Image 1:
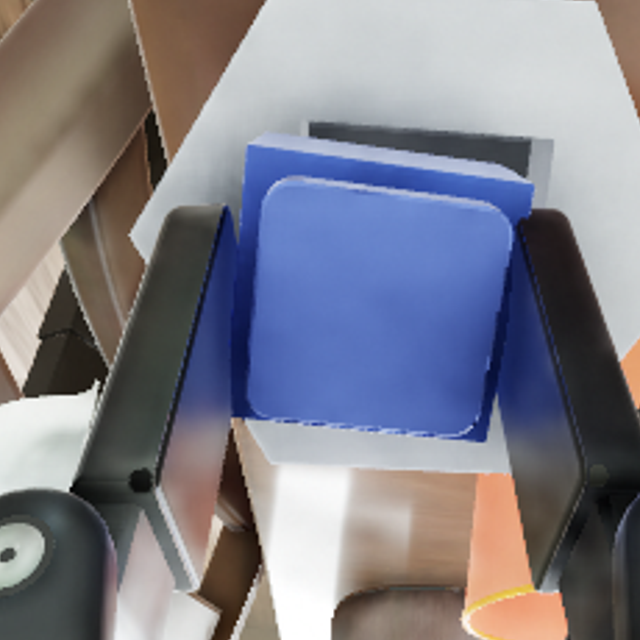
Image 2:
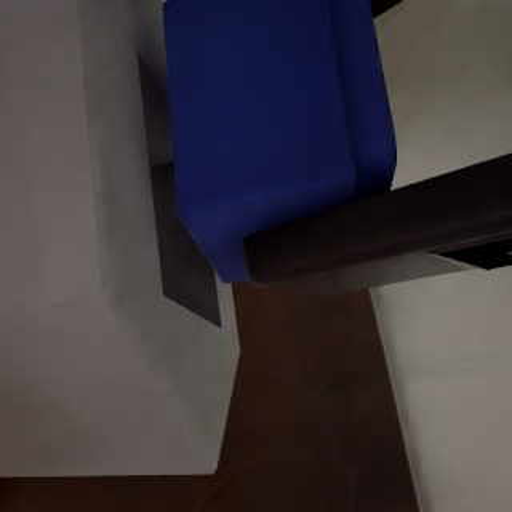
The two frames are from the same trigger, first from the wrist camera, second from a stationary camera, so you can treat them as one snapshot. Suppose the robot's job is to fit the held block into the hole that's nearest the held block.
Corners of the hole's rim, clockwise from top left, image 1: (300, 120), (555, 138), (523, 373), (292, 361)

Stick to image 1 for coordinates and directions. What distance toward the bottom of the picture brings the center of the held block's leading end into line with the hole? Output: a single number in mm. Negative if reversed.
-1

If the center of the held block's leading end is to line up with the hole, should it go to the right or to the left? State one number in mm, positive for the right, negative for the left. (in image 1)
7

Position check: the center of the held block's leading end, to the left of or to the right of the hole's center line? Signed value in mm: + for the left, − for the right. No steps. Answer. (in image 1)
7
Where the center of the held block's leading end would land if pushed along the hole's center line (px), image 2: (178, 165)
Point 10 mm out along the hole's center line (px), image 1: (423, 274)
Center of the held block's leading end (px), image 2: (195, 160)
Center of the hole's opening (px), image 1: (418, 254)
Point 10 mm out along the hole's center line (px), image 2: (251, 191)
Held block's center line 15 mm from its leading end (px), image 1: (373, 293)
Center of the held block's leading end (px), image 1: (370, 264)

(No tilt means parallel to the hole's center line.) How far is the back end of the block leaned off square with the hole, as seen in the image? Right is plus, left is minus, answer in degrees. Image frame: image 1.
1.6°

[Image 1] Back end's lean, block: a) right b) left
a

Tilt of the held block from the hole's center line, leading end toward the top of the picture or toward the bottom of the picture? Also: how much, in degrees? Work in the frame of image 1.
Down, 1.8°
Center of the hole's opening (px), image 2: (185, 208)

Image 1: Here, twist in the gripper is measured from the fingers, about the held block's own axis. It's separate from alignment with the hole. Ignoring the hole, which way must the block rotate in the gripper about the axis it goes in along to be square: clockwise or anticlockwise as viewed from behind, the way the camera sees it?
anticlockwise
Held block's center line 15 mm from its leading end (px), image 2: (301, 134)

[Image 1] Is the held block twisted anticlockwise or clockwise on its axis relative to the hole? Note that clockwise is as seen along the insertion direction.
Clockwise

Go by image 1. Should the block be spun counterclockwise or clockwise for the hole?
Counterclockwise
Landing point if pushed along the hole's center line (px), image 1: (370, 259)
